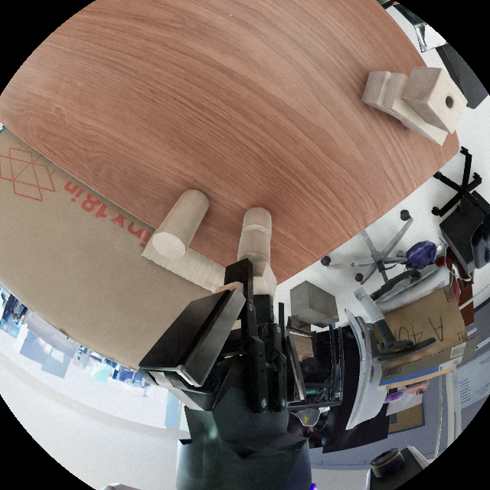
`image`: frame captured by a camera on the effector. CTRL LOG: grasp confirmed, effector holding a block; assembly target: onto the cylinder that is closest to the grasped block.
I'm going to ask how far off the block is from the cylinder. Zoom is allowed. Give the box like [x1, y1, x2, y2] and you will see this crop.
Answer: [200, 220, 300, 320]
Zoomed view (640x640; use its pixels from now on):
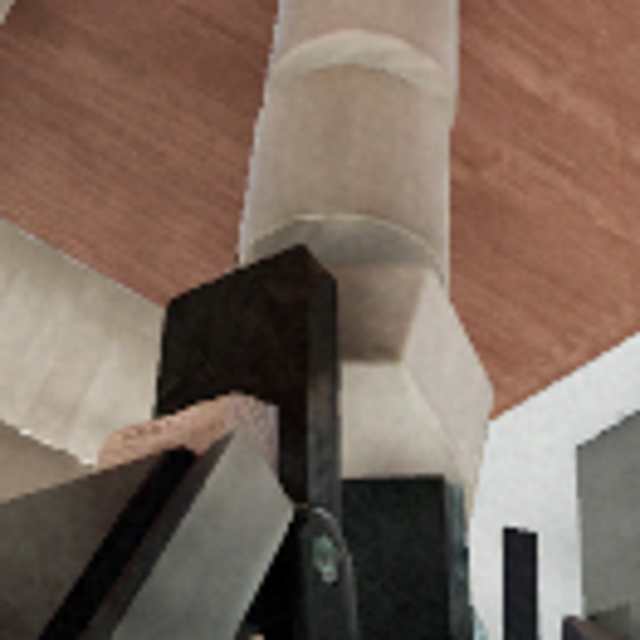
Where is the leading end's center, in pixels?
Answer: (363, 330)
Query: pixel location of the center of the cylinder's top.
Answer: (341, 290)
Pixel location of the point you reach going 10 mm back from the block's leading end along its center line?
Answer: (342, 395)
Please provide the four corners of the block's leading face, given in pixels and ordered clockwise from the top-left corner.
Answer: (220, 262), (432, 261), (498, 394), (306, 386)
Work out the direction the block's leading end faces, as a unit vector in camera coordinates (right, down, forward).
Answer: [0.29, -0.75, 0.60]
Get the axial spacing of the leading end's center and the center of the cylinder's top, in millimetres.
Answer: 6.2 mm
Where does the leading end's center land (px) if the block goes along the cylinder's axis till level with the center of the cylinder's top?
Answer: (365, 294)
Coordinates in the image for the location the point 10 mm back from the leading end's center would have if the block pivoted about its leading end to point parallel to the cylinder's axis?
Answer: (359, 392)
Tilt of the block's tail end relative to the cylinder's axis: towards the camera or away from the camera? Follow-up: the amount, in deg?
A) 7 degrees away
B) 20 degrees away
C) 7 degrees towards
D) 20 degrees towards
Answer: A
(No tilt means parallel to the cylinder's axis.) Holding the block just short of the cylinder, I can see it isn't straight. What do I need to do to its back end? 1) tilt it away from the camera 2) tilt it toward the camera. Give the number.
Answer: 2
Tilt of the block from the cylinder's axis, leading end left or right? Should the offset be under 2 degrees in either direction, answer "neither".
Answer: right
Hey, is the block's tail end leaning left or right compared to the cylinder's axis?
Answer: left
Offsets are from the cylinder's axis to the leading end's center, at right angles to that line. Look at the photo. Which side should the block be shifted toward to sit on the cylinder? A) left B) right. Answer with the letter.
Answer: A
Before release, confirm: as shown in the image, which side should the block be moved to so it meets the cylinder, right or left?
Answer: Left
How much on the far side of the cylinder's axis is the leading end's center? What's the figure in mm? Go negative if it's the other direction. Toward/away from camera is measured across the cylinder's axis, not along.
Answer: 0.6
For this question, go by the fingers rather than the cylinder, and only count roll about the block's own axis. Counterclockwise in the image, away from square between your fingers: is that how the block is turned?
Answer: No
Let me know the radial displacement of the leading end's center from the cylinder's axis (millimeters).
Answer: 3.3 mm
